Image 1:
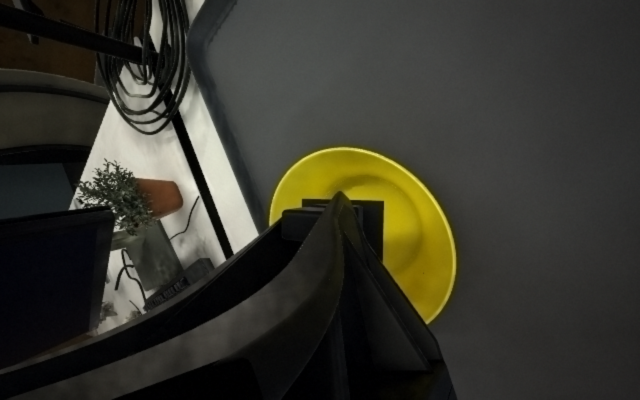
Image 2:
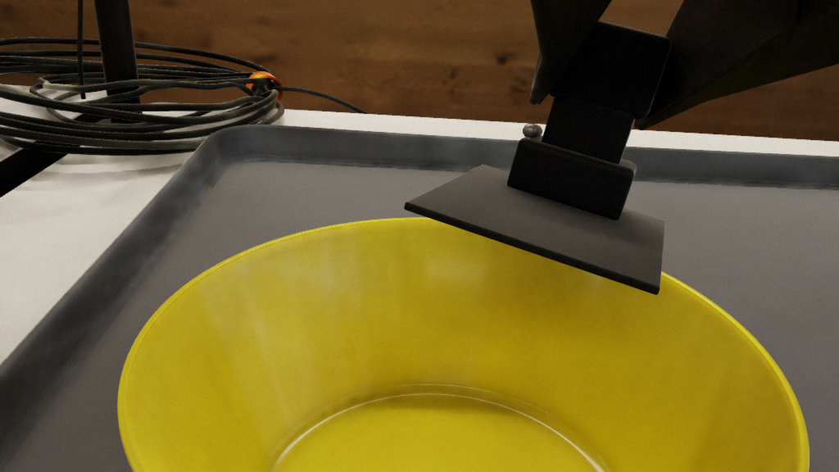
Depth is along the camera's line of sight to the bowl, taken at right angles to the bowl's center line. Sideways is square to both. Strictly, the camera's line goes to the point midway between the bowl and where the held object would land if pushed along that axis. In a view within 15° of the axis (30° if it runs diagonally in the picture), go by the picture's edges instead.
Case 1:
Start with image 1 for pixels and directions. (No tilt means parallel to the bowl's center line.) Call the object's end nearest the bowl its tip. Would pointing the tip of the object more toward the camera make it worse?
No
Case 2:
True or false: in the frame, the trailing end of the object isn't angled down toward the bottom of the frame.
True
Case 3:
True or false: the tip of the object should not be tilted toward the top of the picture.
False
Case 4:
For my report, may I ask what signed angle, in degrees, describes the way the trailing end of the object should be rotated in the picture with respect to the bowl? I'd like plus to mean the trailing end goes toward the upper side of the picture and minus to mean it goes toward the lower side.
-2°
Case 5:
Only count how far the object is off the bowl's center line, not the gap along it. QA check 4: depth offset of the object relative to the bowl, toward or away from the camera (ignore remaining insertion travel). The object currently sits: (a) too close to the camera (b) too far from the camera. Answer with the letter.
a
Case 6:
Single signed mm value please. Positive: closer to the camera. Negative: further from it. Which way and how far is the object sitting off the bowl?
24
